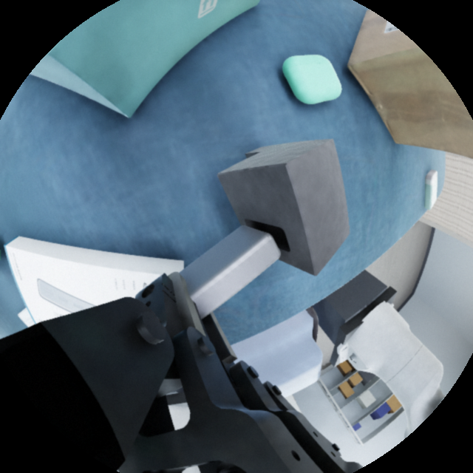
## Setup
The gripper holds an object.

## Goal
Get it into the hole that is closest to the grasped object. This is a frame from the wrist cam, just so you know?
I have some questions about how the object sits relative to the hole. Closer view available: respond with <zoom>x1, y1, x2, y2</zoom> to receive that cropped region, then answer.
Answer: <zoom>170, 190, 310, 330</zoom>
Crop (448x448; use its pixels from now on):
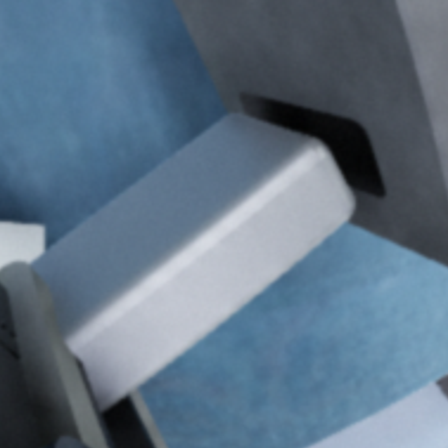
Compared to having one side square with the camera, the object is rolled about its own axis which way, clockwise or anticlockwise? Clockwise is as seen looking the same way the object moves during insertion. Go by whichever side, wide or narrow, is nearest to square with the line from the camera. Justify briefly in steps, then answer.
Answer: Across its leading end, its midline runs from (273, 119) to (310, 183)
Square to the camera, that would run from (267, 120) to (318, 185)
So it's rolled about 27° clockwise
So: clockwise
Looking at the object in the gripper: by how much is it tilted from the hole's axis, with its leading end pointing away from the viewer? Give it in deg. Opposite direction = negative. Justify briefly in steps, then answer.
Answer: If it were straight, the object would be seen about 65° from end-on
It's seen about 73° from end-on
Its rear end leans 73 - 65 = 8° away from the viewer, so its leading end points toward the viewer
So: -8
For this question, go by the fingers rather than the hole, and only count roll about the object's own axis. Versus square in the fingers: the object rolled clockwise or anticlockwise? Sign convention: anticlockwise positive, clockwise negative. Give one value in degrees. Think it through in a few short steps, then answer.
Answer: Across its leading end, its midline runs from (273, 119) to (310, 183)
Square in the fingers, that would run from (276, 120) to (308, 182)
So it's rolled about 7° anticlockwise
So: 7
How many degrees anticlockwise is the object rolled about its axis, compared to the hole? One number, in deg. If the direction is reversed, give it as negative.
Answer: 7
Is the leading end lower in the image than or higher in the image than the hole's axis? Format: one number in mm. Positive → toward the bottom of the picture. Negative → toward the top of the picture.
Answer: 0.1
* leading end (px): (293, 152)
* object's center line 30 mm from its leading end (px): (125, 282)
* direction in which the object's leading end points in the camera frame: [0.78, -0.59, 0.20]
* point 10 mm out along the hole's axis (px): (256, 180)
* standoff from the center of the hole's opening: 2.9 mm
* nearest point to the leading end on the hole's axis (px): (292, 152)
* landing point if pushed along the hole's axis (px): (307, 141)
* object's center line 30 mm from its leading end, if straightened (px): (126, 282)
